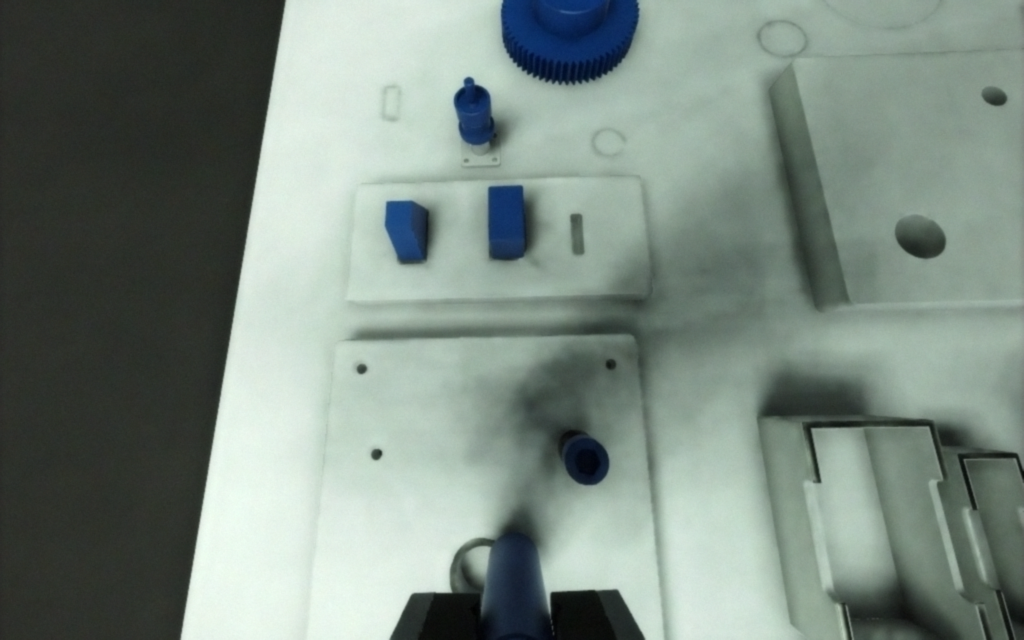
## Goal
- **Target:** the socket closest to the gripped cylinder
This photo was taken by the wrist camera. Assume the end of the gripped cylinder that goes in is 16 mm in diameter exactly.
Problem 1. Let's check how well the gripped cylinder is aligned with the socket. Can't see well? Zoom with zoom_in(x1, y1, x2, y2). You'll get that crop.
zoom_in(430, 430, 640, 640)
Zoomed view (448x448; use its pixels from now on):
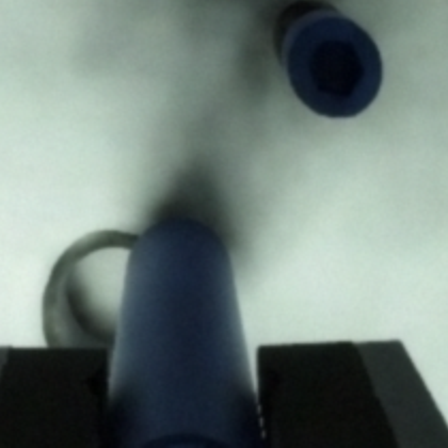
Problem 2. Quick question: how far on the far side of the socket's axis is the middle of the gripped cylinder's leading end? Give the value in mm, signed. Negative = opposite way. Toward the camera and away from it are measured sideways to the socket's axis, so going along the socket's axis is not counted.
-6.6
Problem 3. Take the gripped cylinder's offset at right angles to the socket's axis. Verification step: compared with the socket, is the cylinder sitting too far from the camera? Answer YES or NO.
NO
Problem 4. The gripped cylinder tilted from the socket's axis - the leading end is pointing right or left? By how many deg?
1.4° left
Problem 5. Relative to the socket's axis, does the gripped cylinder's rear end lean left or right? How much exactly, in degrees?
1.4° right
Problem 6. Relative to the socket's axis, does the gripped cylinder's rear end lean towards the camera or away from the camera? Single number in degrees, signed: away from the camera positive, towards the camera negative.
-2.4
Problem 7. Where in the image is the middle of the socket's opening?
x=113, y=311
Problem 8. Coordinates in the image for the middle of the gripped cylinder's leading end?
x=178, y=276
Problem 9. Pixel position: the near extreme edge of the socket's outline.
x=122, y=247
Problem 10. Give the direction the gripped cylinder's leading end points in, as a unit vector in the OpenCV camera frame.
[0.00, 0.24, 0.97]
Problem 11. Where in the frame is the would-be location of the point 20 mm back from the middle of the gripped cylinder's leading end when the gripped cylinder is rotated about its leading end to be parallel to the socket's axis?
x=175, y=361
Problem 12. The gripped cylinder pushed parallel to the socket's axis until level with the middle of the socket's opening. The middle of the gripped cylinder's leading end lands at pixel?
x=179, y=272
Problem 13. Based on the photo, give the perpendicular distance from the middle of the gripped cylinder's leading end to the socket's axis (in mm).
11.1
